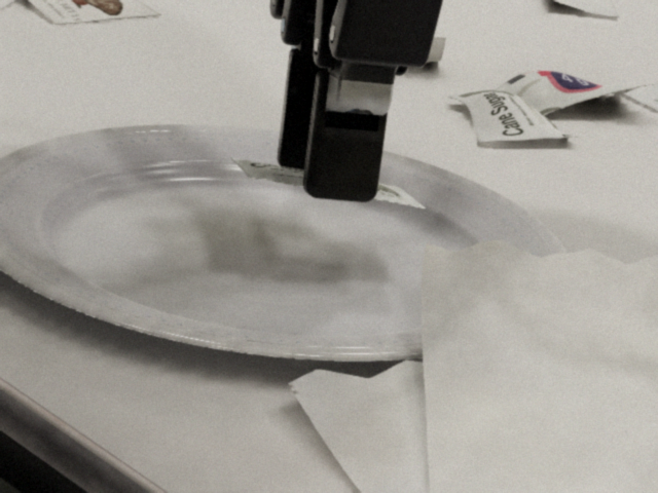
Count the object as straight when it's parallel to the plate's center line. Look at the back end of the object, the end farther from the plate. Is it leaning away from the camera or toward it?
Away

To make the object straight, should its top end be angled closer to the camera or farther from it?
It should be angled closer to the camera.

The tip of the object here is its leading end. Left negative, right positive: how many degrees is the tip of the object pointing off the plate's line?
-4°

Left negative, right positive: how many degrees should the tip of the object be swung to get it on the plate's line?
4°

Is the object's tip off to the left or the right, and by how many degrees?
The left, 4°

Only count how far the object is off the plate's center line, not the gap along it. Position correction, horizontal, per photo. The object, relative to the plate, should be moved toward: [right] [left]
Left

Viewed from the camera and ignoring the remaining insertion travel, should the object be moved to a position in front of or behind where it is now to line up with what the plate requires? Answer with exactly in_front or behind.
behind

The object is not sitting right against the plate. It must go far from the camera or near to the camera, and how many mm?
Far from the camera, by 6 mm.
